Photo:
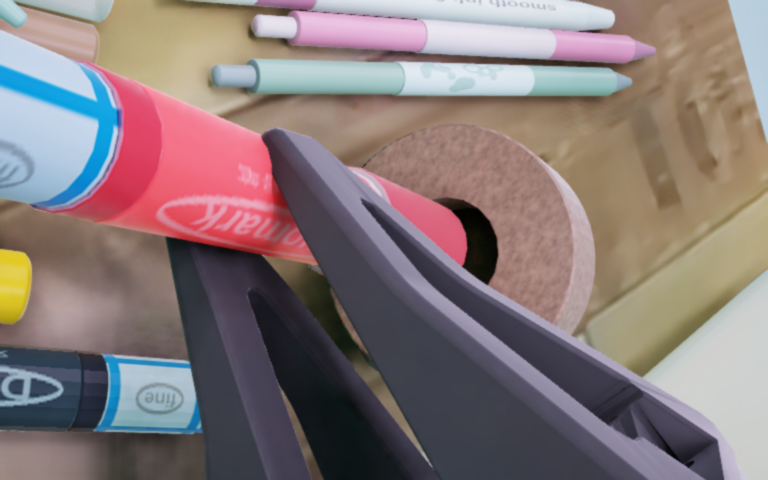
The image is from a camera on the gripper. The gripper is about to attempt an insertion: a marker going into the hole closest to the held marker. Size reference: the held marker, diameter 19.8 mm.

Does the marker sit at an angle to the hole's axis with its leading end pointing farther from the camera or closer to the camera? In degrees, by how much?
1° farther
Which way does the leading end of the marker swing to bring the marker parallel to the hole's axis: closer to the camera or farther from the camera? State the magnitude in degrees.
1° closer
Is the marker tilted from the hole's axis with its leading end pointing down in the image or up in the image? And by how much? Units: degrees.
0°
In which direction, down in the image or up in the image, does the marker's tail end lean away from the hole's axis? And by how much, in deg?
0°
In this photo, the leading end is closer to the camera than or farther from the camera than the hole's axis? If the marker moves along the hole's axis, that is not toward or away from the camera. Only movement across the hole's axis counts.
farther
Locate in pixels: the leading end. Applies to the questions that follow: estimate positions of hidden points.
(424, 247)
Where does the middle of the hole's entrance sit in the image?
(443, 253)
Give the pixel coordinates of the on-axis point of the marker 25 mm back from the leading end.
(381, 233)
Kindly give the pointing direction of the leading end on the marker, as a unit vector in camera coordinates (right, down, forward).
[0.38, 0.11, 0.92]
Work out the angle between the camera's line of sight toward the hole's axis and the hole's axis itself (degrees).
21
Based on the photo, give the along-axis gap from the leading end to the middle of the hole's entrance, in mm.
2
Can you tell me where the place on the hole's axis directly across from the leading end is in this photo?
(440, 252)
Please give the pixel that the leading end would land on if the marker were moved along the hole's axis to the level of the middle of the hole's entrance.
(428, 248)
